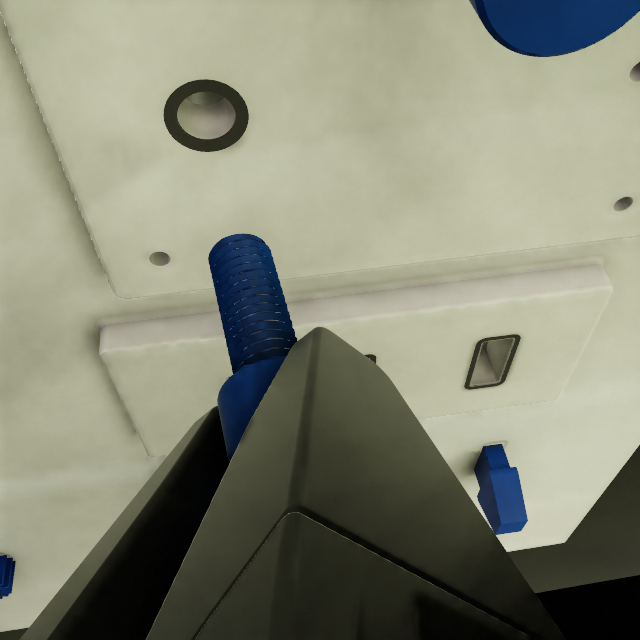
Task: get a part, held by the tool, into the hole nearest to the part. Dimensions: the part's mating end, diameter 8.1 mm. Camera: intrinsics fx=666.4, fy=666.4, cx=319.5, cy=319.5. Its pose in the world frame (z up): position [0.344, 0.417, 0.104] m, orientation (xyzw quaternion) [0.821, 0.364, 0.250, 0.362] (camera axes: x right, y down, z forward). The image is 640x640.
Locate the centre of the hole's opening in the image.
(206,117)
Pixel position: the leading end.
(239,255)
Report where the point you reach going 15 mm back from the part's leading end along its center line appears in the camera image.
(263,349)
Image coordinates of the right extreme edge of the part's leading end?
(270,250)
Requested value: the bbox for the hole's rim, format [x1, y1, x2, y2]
[177, 92, 235, 141]
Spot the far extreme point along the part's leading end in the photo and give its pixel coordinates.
(240,276)
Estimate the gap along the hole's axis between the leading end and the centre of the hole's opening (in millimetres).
28.0 mm
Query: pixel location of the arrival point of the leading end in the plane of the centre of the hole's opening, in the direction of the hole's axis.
(226,125)
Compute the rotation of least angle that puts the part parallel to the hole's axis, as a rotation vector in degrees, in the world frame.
[4, -5, 0]
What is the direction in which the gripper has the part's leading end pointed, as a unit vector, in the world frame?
[-0.09, -0.07, -0.99]
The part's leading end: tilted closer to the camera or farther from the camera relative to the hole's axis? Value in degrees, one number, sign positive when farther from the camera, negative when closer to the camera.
-1.5
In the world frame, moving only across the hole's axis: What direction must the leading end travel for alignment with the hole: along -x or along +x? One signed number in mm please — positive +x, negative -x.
-3.1
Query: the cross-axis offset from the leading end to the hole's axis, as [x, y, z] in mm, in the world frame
[-3.1, -1.1, 0.0]
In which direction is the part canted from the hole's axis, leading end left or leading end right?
left
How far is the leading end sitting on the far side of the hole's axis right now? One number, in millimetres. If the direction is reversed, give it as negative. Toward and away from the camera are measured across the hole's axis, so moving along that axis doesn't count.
1.6
